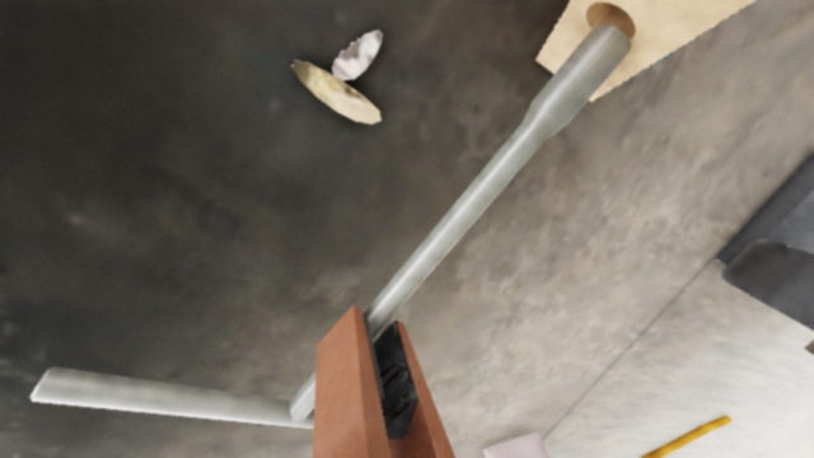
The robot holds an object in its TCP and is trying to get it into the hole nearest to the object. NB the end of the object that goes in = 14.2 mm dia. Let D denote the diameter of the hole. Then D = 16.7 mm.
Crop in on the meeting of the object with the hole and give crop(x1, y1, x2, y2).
crop(470, 0, 700, 230)
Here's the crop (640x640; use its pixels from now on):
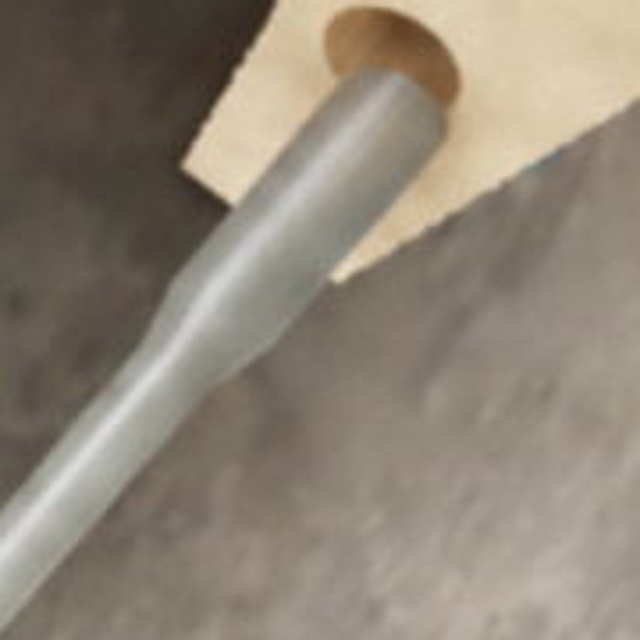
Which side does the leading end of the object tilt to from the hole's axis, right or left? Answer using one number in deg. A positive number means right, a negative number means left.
1
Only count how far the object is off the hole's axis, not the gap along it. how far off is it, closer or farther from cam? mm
farther, 4 mm
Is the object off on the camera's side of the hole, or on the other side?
the other side
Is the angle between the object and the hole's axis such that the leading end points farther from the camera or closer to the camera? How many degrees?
0°
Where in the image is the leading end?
(390, 113)
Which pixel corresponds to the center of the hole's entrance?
(389, 65)
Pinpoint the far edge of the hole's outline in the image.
(361, 101)
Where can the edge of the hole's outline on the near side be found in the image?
(422, 23)
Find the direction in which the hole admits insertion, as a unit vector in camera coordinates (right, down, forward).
[0.60, -0.77, -0.22]
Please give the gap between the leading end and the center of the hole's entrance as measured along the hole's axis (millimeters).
2
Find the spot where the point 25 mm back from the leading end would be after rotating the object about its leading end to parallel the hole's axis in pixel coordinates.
(239, 295)
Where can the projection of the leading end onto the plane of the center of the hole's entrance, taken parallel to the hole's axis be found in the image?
(401, 101)
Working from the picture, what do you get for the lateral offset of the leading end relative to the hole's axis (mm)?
5
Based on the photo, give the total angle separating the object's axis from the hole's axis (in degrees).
1
